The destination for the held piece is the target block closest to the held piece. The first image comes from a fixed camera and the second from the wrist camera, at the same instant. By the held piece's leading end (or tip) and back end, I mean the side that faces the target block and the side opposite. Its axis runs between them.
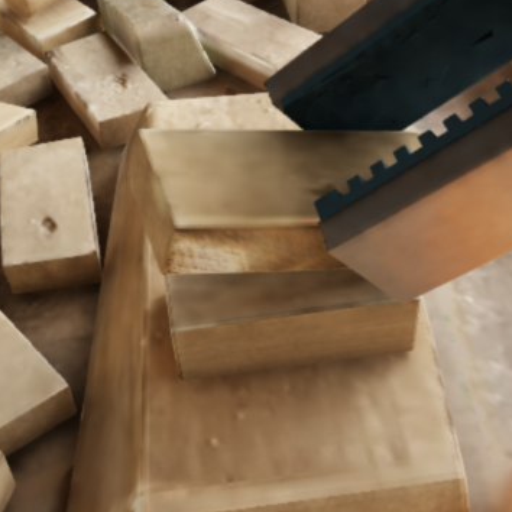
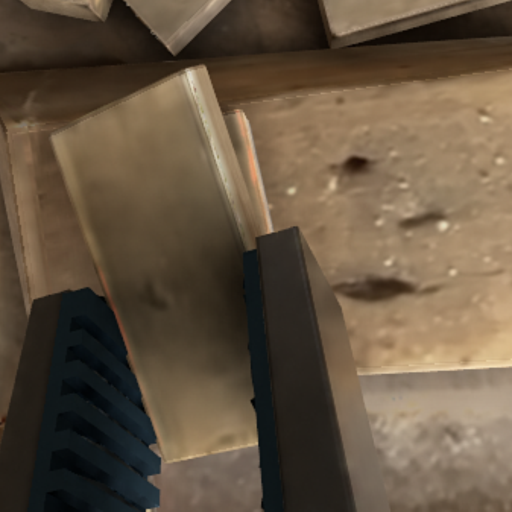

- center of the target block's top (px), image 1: [281, 266]
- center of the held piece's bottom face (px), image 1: [281, 222]
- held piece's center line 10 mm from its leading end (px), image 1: [298, 184]
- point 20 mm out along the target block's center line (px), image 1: [278, 185]
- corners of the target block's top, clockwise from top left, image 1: [155, 239], [383, 204], [426, 298], [170, 333]
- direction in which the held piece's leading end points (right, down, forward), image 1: [-0.10, 0.66, 0.75]
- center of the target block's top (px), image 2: [201, 240]
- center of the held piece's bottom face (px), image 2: [193, 243]
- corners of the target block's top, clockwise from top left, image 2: [113, 134], [242, 104], [299, 359], [156, 389]
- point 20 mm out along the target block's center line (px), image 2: [178, 243]
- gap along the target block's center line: 10.6 mm
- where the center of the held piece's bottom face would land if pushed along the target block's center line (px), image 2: [204, 242]
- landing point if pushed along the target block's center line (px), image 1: [282, 264]
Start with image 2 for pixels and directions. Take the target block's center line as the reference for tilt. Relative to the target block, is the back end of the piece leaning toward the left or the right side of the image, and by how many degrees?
Toward the left side, 4 degrees
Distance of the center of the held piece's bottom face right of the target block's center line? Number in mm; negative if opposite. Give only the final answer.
0.5
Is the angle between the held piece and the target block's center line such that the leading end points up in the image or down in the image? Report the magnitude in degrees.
up, 18°
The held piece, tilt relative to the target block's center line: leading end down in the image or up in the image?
up
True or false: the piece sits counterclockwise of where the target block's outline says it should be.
True.
